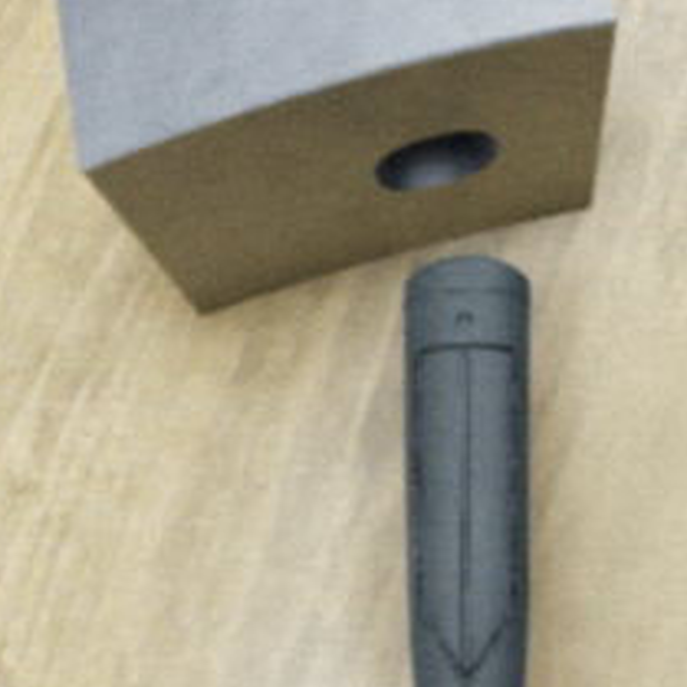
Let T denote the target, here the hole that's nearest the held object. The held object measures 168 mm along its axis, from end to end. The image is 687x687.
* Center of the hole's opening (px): [436, 161]
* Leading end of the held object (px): [467, 273]
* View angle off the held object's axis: 63.7°
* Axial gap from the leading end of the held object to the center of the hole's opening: 19.8 mm
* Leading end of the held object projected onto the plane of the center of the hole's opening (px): [435, 167]

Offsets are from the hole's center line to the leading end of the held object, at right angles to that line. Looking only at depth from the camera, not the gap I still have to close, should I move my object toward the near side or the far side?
Toward the near side.

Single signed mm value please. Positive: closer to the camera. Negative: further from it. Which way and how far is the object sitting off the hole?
-1.7

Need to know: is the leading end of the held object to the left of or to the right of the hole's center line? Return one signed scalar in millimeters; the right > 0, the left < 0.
-0.4

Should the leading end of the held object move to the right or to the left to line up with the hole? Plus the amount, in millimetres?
Right, 0.4 mm

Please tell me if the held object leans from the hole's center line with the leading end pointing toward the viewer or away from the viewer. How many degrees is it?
Away, 2.4°

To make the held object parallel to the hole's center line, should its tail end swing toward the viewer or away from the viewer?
Away
